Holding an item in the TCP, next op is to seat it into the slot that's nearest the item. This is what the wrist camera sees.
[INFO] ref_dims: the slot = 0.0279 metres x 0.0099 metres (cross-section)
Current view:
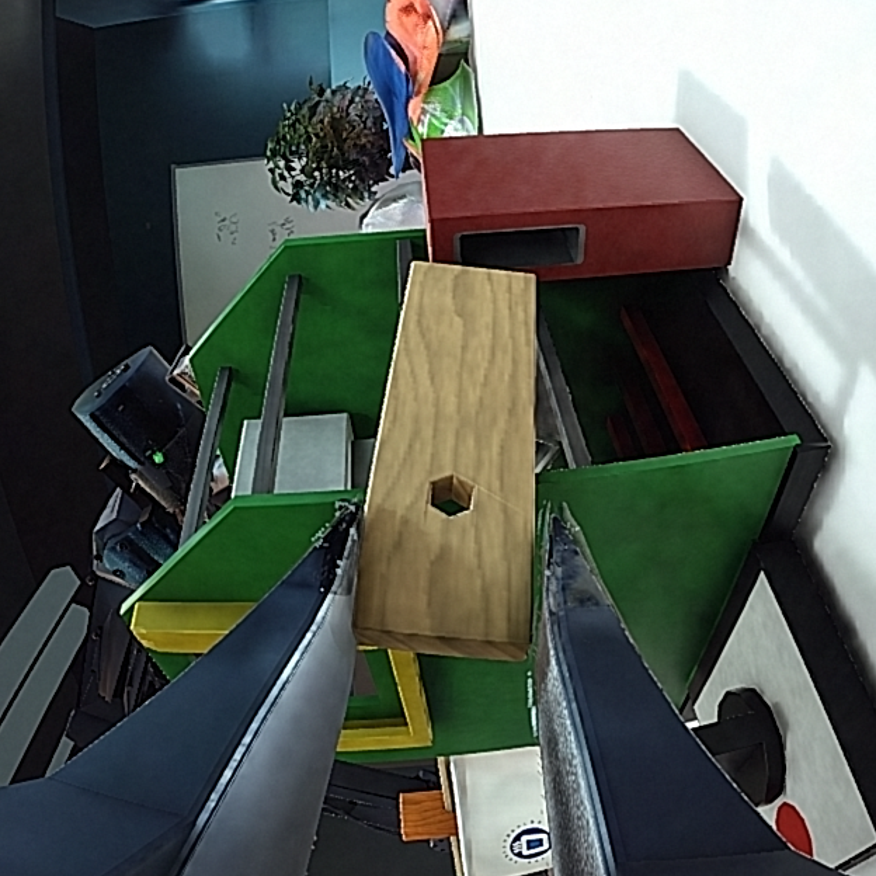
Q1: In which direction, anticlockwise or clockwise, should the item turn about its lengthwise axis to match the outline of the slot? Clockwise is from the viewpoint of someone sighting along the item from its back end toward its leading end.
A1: anticlockwise
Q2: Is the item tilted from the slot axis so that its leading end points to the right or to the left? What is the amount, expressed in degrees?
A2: right, 11°
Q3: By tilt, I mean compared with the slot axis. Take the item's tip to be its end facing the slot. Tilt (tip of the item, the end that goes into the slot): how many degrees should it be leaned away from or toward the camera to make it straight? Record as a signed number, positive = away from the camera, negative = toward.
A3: 4°
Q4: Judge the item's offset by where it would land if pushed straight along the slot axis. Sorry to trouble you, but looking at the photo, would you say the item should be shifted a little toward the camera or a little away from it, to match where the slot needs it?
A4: away
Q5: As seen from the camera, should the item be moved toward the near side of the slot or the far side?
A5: far
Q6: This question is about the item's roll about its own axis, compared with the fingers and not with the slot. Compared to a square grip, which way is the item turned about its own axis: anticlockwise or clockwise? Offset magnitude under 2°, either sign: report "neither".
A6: clockwise
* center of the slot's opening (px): (520, 248)
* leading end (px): (472, 280)
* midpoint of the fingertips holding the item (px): (450, 547)
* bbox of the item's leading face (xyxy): [411, 258, 535, 300]
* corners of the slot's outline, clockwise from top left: (459, 234), (579, 226), (577, 262), (460, 271)
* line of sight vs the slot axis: 33°
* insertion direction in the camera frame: [-0.14, -0.54, 0.83]
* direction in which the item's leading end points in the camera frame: [0.03, -0.64, 0.77]
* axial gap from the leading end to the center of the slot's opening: 13.7 mm
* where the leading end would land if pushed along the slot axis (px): (466, 247)
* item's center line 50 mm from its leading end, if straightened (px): (507, 453)
